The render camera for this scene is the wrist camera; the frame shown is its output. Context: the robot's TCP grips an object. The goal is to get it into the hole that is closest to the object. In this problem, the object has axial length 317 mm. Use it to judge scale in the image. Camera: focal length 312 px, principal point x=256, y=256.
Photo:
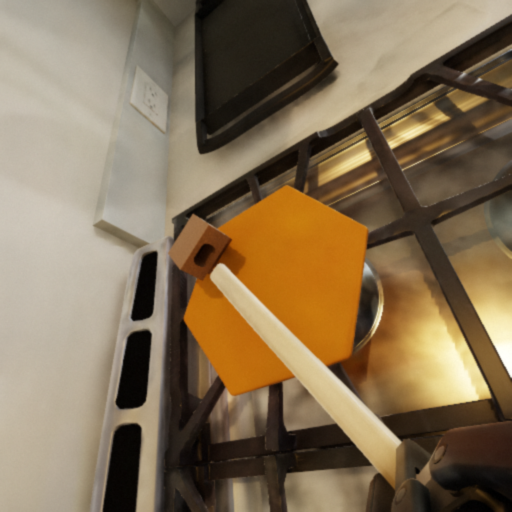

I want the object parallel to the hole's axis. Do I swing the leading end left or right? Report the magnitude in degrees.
7° right
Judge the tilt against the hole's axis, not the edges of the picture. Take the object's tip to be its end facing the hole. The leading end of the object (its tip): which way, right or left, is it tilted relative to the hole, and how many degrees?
Left, 7°
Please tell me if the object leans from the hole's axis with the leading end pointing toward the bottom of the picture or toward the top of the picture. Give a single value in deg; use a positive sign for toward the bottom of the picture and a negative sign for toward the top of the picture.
-11
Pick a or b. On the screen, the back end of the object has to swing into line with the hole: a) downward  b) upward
b
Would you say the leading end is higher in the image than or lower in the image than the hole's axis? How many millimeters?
6.0 mm lower
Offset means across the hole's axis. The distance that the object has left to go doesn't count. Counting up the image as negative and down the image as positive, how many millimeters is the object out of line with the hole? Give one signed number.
+6.0 mm
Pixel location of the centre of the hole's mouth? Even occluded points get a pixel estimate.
x=204, y=255
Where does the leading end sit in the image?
x=216, y=270
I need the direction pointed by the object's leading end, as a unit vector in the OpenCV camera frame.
[-0.55, -0.46, 0.69]
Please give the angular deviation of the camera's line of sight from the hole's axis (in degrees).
26
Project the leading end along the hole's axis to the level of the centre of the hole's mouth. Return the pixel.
x=207, y=261
